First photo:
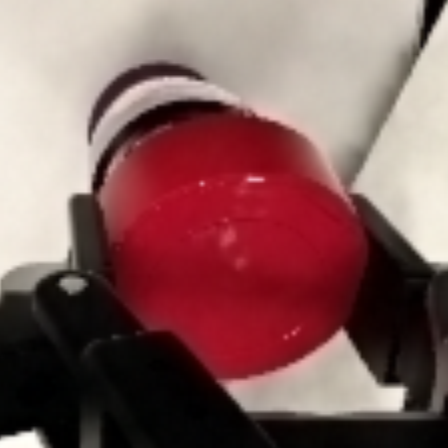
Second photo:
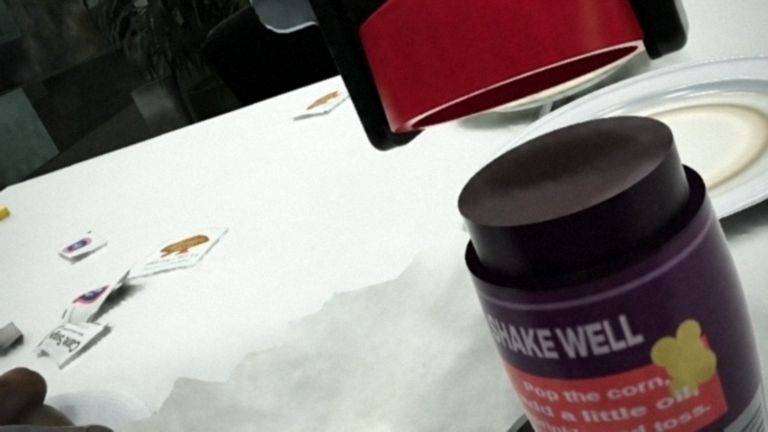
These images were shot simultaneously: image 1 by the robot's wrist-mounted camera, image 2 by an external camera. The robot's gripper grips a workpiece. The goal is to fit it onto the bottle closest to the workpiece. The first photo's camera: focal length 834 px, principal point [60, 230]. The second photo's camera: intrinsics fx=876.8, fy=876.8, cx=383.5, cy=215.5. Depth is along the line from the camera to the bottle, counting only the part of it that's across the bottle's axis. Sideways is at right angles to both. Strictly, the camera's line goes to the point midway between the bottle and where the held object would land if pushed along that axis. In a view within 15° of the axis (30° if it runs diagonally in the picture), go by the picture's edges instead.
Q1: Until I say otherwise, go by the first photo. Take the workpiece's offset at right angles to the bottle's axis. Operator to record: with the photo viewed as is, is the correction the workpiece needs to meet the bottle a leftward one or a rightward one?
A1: Leftward
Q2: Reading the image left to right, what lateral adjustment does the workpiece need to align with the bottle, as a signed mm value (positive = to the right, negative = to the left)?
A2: -2.3 mm
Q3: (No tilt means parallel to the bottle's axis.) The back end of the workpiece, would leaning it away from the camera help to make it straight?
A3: No
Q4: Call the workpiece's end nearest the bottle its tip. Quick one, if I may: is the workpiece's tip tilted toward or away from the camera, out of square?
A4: Toward
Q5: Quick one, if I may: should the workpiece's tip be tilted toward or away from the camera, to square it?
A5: Away
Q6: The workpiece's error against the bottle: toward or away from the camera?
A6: Toward
